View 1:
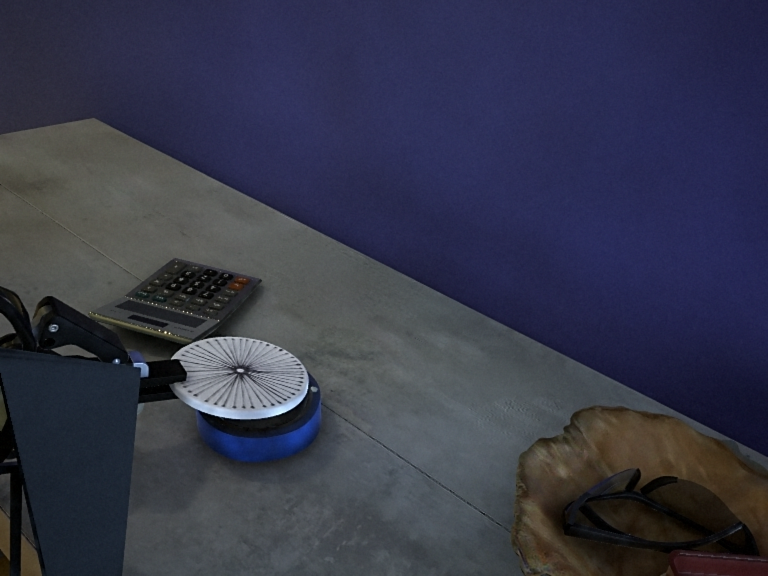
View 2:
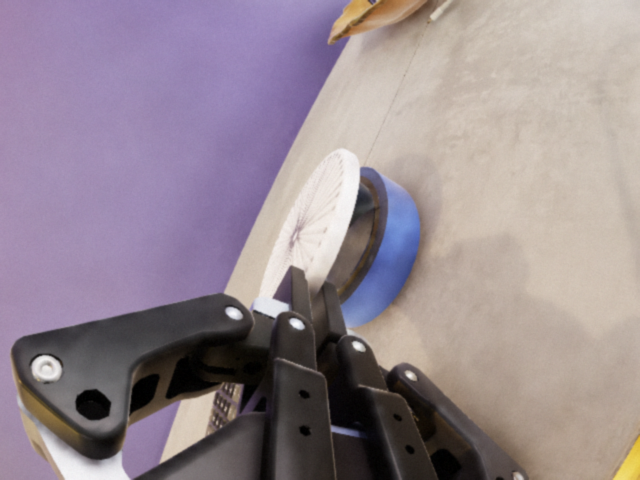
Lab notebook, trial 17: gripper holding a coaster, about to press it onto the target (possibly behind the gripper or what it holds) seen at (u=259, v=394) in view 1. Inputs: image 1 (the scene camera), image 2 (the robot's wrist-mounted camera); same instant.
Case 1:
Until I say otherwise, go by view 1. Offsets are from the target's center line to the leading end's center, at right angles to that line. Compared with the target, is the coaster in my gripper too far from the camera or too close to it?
It's too close to the camera.
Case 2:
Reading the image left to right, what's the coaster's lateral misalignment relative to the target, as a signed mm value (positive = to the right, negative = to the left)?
-15 mm
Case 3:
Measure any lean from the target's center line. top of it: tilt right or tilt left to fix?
left
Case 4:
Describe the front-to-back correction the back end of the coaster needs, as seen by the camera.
Leaning toward the camera
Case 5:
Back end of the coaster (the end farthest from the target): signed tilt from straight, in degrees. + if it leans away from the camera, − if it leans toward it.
7.3°
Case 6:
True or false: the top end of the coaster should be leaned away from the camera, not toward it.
False
